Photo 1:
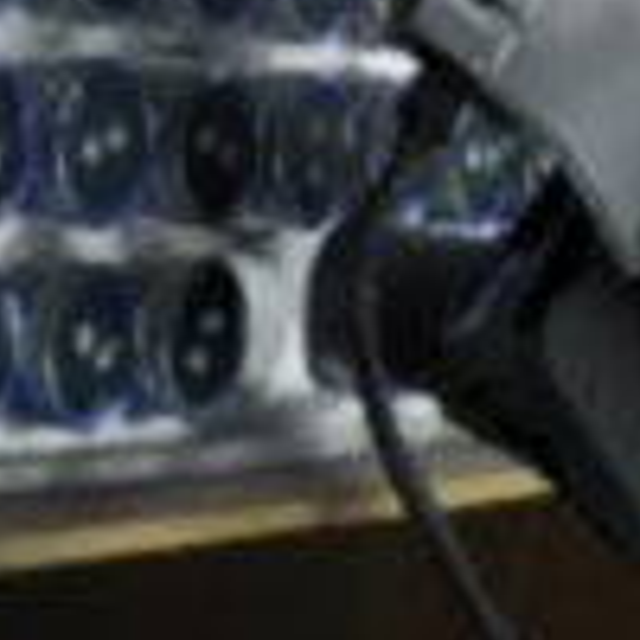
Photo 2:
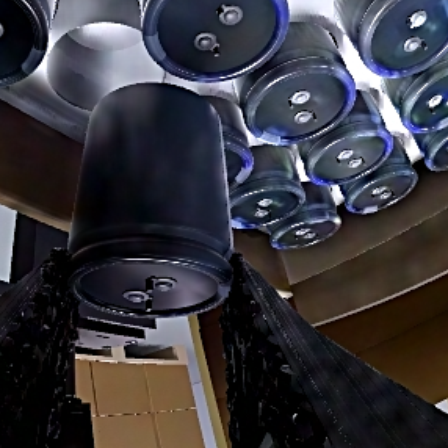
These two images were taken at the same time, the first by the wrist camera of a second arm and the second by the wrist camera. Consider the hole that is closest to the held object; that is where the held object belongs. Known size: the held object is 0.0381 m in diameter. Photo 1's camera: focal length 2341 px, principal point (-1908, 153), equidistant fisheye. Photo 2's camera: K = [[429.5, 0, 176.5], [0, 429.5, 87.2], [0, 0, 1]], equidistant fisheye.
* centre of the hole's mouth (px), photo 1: (249, 325)
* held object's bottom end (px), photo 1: (346, 293)
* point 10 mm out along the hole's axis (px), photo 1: (278, 330)
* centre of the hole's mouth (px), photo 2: (105, 71)
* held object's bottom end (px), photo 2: (155, 129)
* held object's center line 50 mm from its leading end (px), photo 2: (149, 294)
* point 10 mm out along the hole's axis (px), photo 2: (104, 93)
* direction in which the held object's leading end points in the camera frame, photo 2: [-0.01, -0.67, 0.75]
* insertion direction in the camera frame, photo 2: [-0.10, -0.71, 0.70]
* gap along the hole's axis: 0.0248 m
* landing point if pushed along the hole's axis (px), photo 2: (150, 70)
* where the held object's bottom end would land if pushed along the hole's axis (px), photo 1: (275, 282)
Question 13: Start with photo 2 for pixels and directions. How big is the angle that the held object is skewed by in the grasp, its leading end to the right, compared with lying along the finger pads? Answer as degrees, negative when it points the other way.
-1.0
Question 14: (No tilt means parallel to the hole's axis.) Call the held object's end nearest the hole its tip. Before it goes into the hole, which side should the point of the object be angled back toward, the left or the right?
It should be angled back toward the left.
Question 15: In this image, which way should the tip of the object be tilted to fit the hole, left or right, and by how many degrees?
Left, 5.4 degrees
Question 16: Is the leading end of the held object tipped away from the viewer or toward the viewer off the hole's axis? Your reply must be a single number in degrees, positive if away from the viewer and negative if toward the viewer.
3.2
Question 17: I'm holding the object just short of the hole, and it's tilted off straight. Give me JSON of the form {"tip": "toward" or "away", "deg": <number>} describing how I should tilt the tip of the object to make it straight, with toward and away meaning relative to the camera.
{"tip": "toward", "deg": 3.2}
